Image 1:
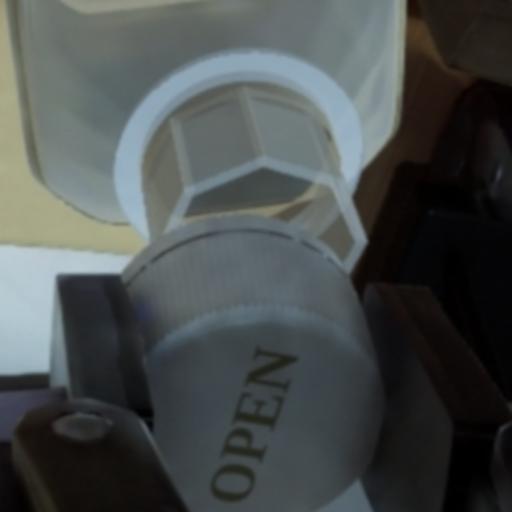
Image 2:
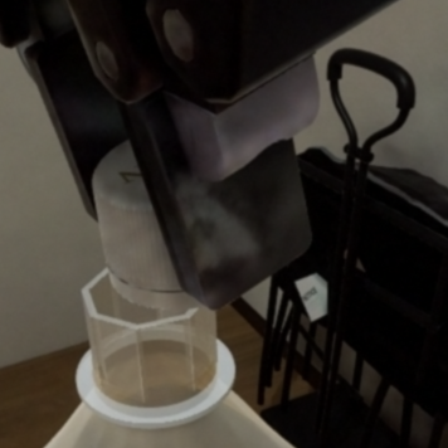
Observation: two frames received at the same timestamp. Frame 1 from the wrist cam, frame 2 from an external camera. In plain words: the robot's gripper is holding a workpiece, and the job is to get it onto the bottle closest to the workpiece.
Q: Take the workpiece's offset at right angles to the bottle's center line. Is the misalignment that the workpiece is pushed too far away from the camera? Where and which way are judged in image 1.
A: Yes
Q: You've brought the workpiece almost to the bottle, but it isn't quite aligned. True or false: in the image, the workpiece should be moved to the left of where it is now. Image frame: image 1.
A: False
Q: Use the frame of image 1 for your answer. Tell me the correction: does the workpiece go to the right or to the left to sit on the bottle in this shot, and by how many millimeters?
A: To the right, 6 millimeters
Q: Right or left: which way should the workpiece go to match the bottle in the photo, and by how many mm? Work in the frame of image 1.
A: Right, 6 mm
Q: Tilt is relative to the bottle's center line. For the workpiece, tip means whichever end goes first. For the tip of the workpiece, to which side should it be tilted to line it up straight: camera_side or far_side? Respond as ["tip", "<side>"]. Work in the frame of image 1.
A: ["tip", "camera_side"]
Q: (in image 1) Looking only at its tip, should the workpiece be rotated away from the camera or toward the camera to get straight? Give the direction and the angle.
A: Toward the camera, 7°
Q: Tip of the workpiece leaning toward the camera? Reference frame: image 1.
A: No
